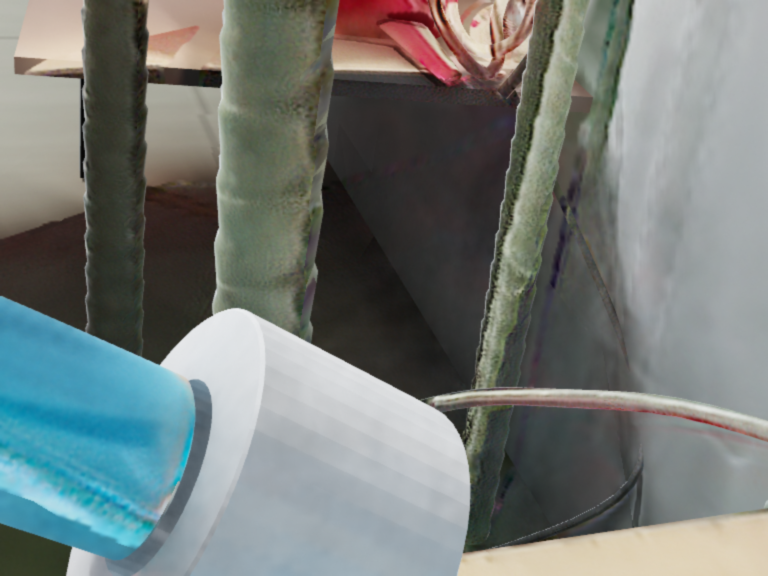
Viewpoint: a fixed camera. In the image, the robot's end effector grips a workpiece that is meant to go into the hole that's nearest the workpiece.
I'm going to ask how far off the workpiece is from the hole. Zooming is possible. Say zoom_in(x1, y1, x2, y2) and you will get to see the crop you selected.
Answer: zoom_in(0, 206, 370, 576)
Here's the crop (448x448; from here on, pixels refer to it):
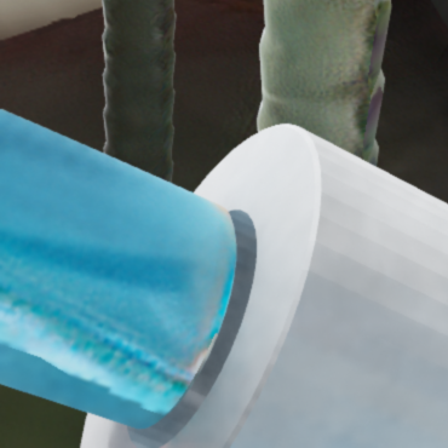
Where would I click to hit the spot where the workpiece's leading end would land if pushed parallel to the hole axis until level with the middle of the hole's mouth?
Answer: (190, 318)
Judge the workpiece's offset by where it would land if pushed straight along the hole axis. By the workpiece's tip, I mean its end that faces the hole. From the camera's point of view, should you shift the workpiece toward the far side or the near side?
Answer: The near side
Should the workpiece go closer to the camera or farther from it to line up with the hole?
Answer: Closer
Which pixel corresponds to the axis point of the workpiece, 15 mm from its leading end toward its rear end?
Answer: (96, 282)
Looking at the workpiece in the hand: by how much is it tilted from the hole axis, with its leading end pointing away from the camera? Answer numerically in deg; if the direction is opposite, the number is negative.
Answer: 1
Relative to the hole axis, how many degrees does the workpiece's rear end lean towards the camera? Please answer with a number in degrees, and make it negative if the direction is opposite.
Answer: 1
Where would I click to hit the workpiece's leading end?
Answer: (184, 315)
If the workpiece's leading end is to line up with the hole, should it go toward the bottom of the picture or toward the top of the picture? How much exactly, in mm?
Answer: Down, 1 mm
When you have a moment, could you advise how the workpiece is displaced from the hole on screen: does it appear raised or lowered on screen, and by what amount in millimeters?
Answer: Raised, 1 mm
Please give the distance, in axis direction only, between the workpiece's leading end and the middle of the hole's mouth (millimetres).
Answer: 1 mm
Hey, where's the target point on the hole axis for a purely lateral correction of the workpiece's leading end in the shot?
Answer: (182, 323)
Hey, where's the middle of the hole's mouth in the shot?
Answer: (189, 326)
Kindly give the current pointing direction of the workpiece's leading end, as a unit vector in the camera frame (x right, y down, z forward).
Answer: [0.80, 0.39, 0.45]
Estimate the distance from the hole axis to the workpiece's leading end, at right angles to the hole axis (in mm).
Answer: 2 mm
